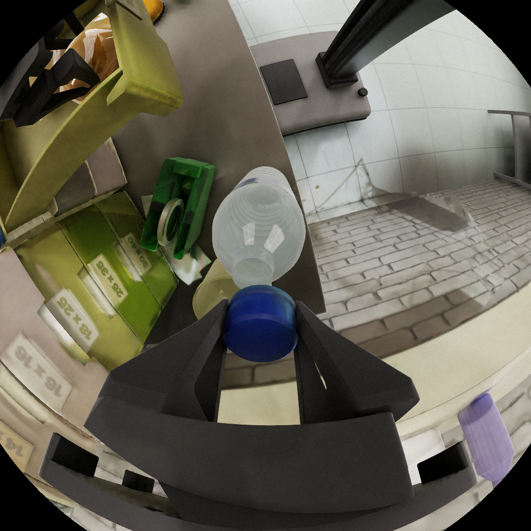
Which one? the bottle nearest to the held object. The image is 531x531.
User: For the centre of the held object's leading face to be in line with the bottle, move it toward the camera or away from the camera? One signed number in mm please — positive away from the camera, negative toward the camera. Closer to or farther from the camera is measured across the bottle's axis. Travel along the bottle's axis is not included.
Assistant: -0.4
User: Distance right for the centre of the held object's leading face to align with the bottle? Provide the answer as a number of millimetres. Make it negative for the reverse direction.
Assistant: -7.4
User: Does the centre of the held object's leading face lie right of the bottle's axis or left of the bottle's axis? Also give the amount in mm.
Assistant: 7.4 mm right
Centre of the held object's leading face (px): (261, 313)
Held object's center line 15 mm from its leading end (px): (260, 334)
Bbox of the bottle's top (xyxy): [231, 258, 272, 292]
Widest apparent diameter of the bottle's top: 42 px
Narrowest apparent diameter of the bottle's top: 34 px
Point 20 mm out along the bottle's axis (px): (249, 295)
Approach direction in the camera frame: [0.03, -0.50, 0.86]
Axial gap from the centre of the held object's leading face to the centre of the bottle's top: 32.5 mm
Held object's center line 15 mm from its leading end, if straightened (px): (260, 334)
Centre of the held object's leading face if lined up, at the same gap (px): (247, 310)
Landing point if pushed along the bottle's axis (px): (263, 277)
